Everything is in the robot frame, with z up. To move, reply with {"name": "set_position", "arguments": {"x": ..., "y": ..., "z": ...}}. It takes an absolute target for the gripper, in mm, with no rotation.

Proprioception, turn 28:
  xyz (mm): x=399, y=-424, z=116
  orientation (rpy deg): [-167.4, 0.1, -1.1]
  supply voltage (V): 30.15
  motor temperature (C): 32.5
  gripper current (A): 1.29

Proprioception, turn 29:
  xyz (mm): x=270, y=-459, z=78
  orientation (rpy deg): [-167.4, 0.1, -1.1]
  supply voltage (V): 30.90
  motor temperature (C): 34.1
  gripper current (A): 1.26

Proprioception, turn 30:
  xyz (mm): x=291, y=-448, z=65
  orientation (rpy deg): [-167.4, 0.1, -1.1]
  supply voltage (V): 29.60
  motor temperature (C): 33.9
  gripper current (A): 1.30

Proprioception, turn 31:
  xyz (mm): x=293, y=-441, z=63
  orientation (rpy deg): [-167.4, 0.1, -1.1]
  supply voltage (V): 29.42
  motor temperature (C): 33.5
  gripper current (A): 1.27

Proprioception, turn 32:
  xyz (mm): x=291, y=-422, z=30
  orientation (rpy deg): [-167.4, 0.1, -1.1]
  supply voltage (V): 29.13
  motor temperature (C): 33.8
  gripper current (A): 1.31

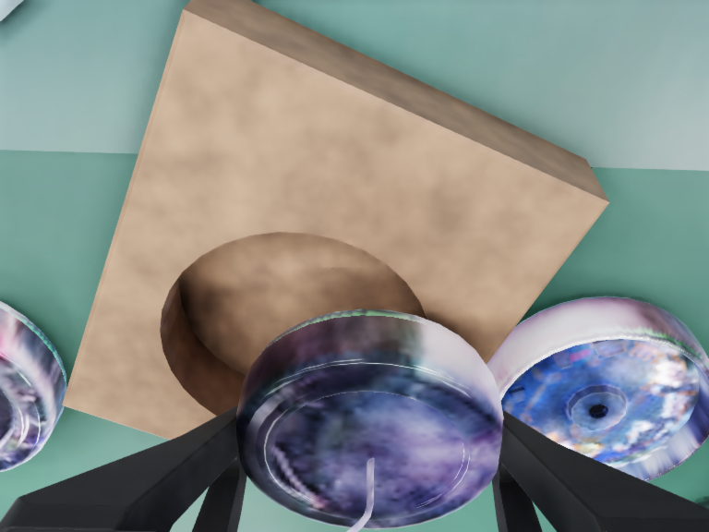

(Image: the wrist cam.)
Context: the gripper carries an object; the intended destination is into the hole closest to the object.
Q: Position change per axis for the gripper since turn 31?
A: x=-2, y=19, z=-33
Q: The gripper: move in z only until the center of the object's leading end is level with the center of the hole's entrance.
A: {"name": "set_position", "arguments": {"x": 291, "y": -422, "z": 25}}
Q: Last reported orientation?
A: [-167.4, 0.1, -1.1]
